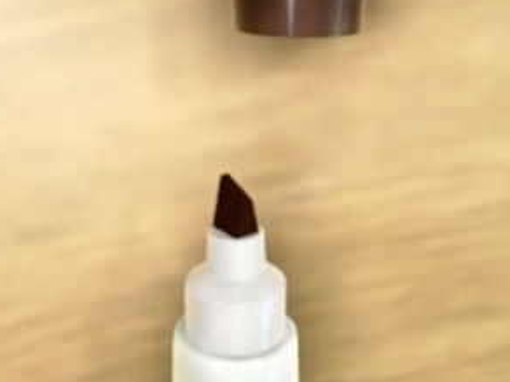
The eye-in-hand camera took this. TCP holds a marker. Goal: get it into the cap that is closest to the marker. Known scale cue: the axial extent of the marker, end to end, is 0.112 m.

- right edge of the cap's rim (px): [355, 31]
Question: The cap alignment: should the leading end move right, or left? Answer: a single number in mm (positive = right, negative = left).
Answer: +7.4
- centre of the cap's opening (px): [297, 30]
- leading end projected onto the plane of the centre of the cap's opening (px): [233, 39]
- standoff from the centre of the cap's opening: 16.5 mm
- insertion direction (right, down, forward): [0.02, -0.85, -0.53]
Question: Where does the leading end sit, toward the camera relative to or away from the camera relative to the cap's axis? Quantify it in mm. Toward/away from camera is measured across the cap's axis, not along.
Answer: toward, 8.9 mm
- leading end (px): [233, 178]
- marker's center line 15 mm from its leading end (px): [233, 289]
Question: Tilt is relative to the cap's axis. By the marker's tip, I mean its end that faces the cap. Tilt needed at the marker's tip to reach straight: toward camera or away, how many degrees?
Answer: Away, 5°
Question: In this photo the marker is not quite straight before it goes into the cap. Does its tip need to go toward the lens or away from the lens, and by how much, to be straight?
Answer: Away from the lens, 5°
